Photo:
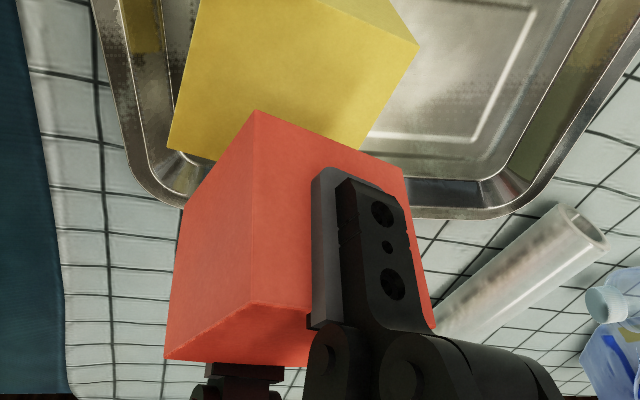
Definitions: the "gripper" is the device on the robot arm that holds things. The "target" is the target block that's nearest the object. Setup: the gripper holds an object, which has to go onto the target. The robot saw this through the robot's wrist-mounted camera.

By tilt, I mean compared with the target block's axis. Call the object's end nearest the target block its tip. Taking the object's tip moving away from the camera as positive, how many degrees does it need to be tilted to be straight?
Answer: 14°
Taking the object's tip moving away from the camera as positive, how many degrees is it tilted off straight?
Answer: -14°
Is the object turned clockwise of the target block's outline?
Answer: Yes.
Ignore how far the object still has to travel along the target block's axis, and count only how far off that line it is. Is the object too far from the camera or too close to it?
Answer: Too far from the camera, by 12 mm.
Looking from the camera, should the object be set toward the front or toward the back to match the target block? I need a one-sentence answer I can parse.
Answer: It should be set toward the front.
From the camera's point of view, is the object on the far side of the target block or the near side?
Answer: The far side
